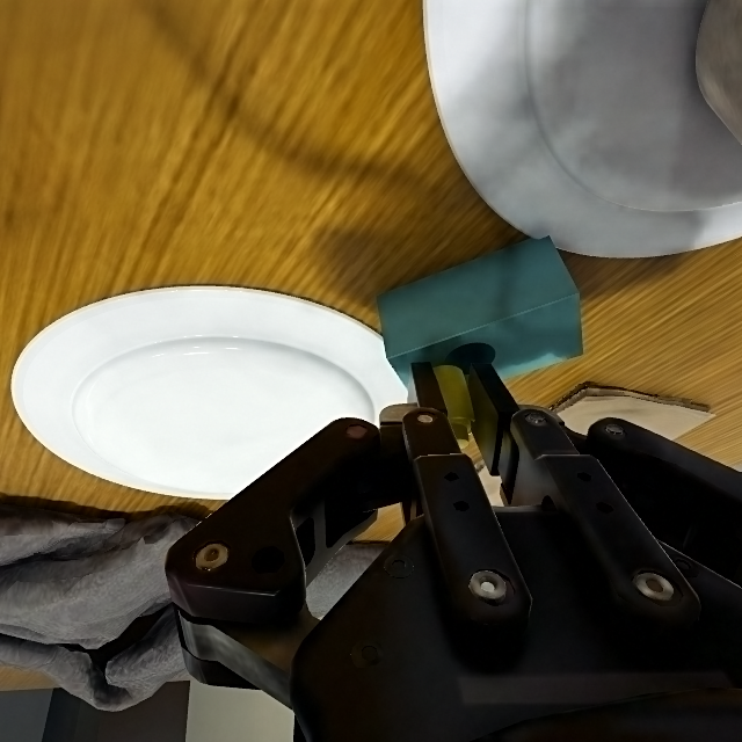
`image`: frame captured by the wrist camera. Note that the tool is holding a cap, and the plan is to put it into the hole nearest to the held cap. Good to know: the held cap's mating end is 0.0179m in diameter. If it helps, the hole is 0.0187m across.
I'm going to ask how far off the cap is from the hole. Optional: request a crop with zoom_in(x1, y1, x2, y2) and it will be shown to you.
zoom_in(340, 280, 540, 480)
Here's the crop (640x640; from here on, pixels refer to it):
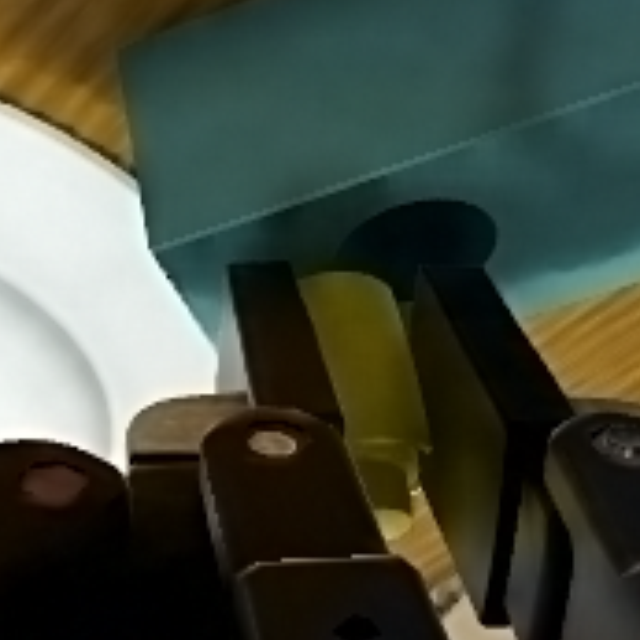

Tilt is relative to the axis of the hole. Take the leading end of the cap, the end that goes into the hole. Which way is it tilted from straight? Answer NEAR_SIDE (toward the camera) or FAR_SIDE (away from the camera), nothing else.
NEAR_SIDE

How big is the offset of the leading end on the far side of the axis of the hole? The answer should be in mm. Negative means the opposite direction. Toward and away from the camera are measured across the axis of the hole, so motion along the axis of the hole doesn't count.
2

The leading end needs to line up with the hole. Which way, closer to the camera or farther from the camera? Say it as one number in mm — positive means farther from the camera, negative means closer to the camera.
-2

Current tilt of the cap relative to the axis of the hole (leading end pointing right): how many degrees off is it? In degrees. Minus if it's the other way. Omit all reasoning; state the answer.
3
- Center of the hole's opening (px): (415, 253)
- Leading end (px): (326, 307)
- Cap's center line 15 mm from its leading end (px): (347, 424)
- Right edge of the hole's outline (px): (497, 231)
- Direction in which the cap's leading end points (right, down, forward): [-0.08, -0.84, 0.53]
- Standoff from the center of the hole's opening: 3 mm
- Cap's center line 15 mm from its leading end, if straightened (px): (353, 419)
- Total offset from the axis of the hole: 11 mm
